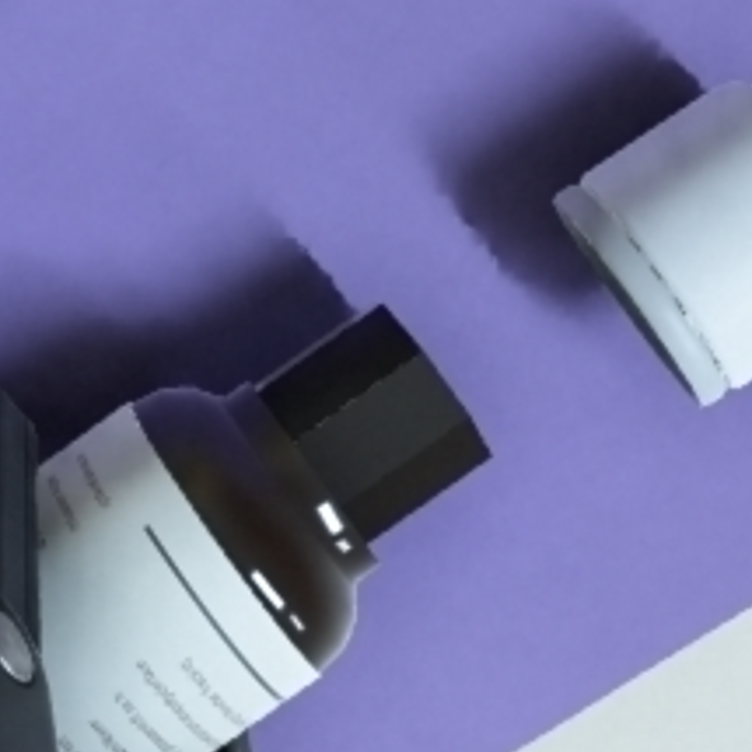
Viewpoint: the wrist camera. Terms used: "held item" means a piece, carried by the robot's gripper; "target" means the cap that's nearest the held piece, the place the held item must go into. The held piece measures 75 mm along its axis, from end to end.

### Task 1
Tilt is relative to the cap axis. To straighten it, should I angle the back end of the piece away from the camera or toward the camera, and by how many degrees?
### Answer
Away from the camera, 9.4 degrees

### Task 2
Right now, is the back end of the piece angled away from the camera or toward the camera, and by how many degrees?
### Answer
Toward the camera, 9.4 degrees

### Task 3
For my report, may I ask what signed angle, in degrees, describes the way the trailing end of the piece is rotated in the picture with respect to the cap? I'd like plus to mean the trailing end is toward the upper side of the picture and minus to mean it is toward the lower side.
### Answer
-2.2°

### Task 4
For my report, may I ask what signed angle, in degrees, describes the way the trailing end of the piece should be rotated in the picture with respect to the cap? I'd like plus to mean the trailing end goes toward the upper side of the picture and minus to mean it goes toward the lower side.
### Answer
+2.2°

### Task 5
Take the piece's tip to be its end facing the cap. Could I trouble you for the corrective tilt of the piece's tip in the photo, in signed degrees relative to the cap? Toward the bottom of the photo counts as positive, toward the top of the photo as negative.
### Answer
+2.2°

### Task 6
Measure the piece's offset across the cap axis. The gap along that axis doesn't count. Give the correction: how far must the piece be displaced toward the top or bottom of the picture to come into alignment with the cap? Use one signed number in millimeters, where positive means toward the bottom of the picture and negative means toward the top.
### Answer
+4 mm

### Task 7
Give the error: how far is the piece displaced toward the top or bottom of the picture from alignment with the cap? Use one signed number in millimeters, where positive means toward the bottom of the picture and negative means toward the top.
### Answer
-4 mm

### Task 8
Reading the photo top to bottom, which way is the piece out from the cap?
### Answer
Toward the top
